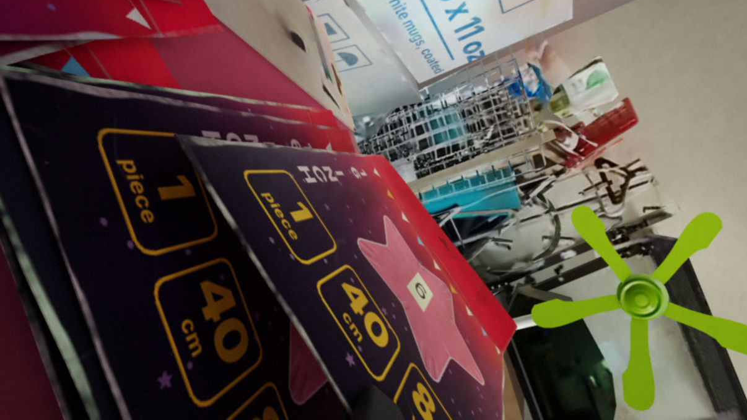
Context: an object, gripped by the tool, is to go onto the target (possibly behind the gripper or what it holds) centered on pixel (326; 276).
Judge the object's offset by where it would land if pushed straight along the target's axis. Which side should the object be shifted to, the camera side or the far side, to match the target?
The camera side, 20.1 mm.

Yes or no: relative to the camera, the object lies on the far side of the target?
Yes

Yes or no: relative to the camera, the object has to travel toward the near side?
Yes

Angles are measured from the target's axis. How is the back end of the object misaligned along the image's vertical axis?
Tilted up

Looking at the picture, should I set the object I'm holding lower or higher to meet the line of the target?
higher

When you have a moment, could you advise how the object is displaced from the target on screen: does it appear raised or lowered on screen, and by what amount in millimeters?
Lowered, 17.2 mm
